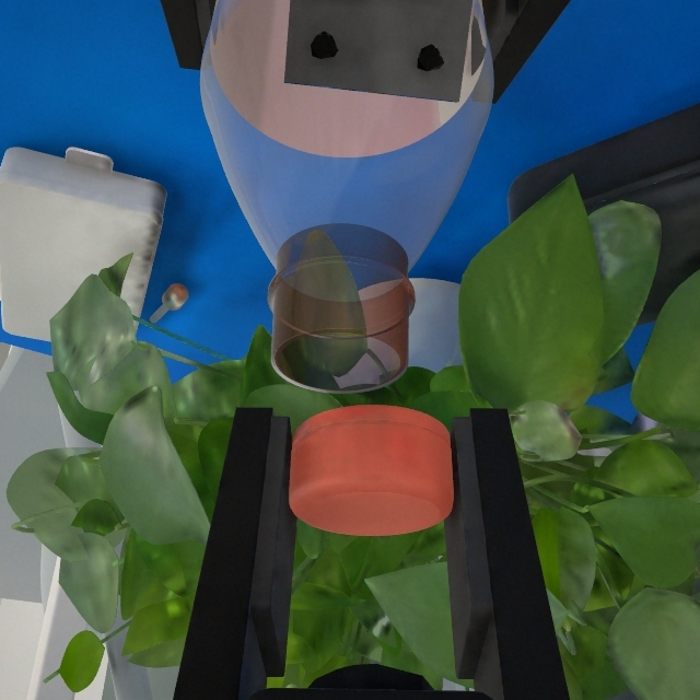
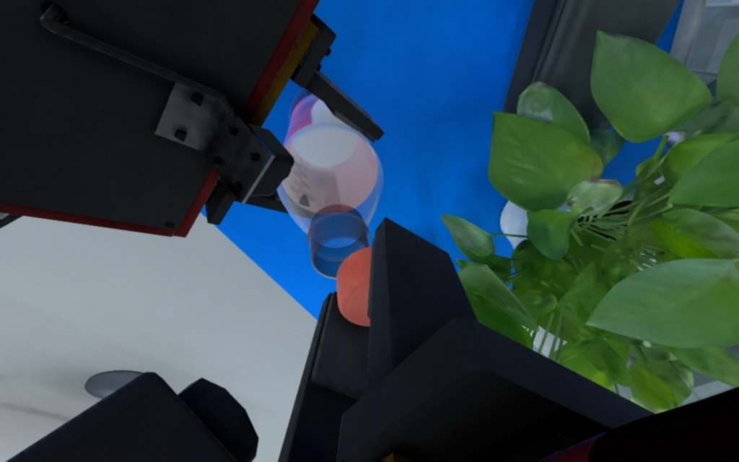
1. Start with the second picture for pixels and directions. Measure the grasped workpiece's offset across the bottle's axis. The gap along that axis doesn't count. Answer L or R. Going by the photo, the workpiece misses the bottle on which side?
R
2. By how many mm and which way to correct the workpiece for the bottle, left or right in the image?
12 mm left
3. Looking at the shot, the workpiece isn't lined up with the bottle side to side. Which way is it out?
Right
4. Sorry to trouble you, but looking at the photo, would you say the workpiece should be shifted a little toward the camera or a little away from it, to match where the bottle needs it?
toward
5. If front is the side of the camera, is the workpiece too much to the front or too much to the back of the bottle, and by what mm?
Too much to the back, 2 mm.
